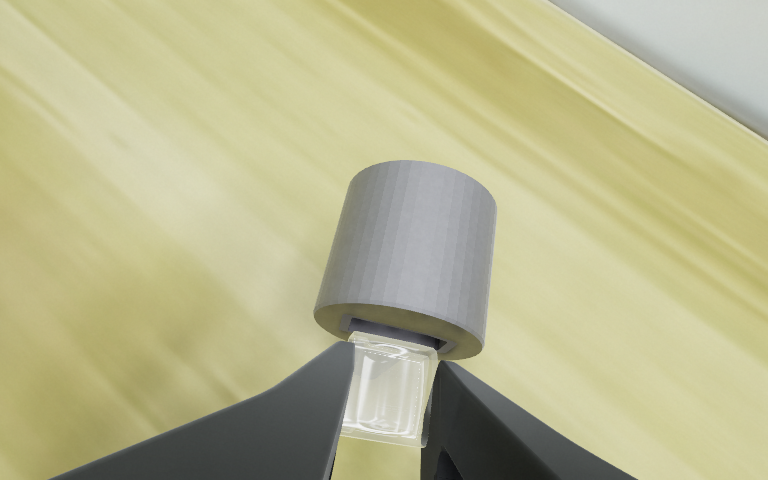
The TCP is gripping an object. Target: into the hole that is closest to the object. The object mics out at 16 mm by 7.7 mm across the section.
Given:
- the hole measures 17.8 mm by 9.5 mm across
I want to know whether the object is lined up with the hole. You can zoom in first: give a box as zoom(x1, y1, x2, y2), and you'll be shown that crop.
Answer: zoom(330, 290, 510, 470)
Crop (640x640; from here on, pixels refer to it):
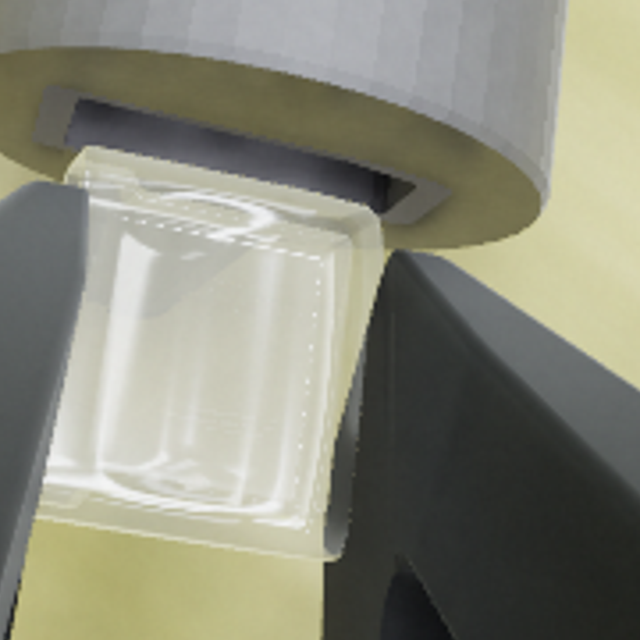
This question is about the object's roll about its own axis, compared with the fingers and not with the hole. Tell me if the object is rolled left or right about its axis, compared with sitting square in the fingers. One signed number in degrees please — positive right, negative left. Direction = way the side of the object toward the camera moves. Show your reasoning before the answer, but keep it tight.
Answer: Across its leading end, its midline runs from x=76, y=154 to x=368, y=213
Square in the fingers, that would run from x=74, y=158 to x=373, y=209
So it's rolled about 6° right
Answer: 6
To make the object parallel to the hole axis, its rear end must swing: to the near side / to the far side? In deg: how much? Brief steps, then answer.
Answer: If it were straight, the object would be seen about 75° from end-on
It's seen about 77° from end-on
Its rear end leans 77 - 75 = 2° to the far side, so its leading end points to the near side
Answer: 2° to the near side
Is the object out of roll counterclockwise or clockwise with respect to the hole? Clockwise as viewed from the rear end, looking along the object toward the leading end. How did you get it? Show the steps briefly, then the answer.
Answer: Across its leading end, its midline runs from x=76, y=154 to x=368, y=213
Matched to the hole, that would run from x=74, y=157 to x=372, y=210
So it's rolled about 5° clockwise
Answer: Clockwise
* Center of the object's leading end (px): x=224, y=184
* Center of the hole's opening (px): x=236, y=161
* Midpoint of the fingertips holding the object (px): x=211, y=333
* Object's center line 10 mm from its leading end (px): x=196, y=388
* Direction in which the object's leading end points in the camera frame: [0.14, -0.89, 0.43]
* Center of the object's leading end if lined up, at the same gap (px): x=230, y=193
